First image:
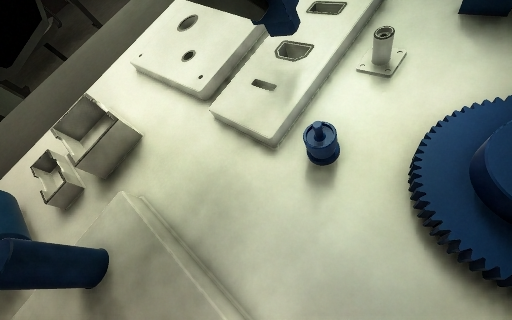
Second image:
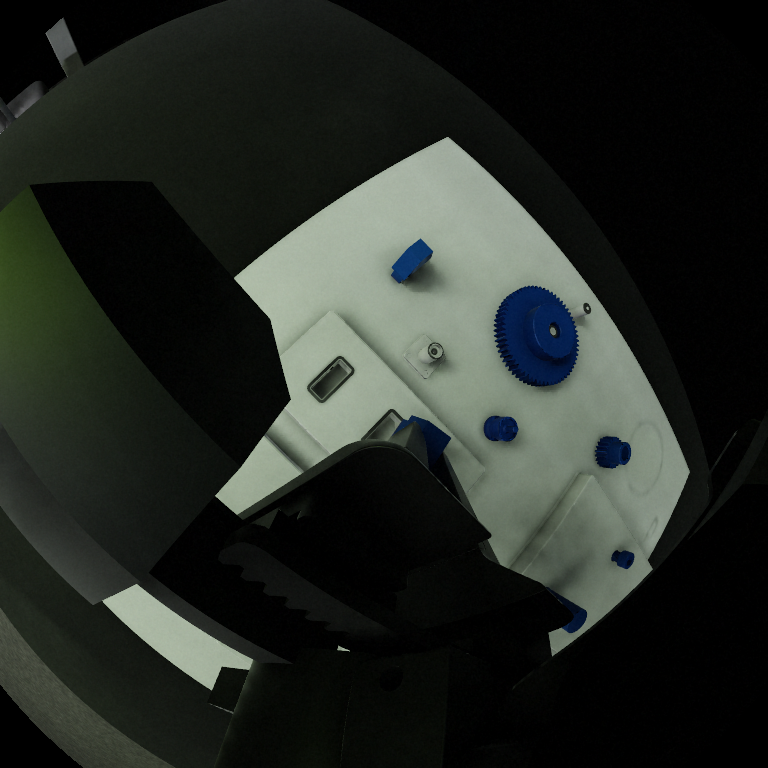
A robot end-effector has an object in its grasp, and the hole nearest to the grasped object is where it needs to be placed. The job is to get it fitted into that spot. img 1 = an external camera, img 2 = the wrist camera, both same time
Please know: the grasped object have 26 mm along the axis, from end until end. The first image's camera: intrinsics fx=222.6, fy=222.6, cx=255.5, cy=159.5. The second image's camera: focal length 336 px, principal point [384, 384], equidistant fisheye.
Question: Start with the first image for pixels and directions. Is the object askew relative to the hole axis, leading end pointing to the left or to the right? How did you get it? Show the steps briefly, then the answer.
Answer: Leading end at [283, 29]
10 mm back along its center line: [275, 13]
If it were straight, that would be at [278, 10]
The difference has a component of 3.0 px to the left
At about 2.18 px/mm, that's 3.0 / 2.18 = 1.4 mm
Its rear end leans asin(1.4 / 10) = 8° that way, so its leading end points to the right
Answer: Right

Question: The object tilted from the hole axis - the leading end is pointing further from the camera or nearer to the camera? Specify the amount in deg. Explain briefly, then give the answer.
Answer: Leading end at [283, 29]
10 mm back along its center line: [275, 13]
If it were straight, that would be at [278, 10]
The difference has a component of 1.1 px nearer to the camera
At about 1.13 px/mm, that's 1.1 / 1.13 = 1.0 mm
Its rear end leans asin(1.0 / 10) = 6° that way, so its leading end points further from the camera
Answer: 6 degrees further

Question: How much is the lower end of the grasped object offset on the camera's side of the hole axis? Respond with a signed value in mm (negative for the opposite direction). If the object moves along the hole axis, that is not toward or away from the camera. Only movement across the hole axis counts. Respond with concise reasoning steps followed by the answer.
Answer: The first image: leading end at [283, 29], hole at [291, 50]
The second image: leading end at [399, 439], hole at [385, 434]
Let g be the gap along the axis, d the offset away from the first image's camera, and s the offset to the right in the first image
s ≈ -1.3 mm
In the first image it looks 10.9 mm out along the axis: 0.81 g + 0.59 d = 10.9
In the second image it looks 6.2 mm out along the axis: 0.24 g - 0.95 d - 0.22 s = 6.2
Solving: g = 15.2 mm, d = -2.4 mm
Answer: 2.4

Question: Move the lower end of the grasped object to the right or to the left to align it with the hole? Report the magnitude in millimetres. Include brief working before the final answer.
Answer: Leading end at [283, 29], hole at [291, 50]
Gap along the axis ≈ 15.3 mm
Pushed straight in, it lands at [290, 54]
Its miss has a component of 2.4 px to the left
Scale that way ≈ 1.81 px/mm
Offset = 2.4 / 1.81 = 1.3 mm
Answer: 1.3 mm right
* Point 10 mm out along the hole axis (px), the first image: [287, 35]
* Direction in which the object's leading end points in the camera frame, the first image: [0.47, 0.32, 0.82]
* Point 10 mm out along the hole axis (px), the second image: [391, 435]
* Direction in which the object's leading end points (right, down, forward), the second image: [-0.32, -0.05, 0.95]
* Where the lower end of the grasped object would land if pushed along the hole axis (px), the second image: [390, 437]

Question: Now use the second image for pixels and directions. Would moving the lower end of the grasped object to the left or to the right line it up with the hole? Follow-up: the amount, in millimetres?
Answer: 2.5 mm left

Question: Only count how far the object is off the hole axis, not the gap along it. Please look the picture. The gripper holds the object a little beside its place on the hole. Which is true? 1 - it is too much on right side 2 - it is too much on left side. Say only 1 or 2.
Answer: 1
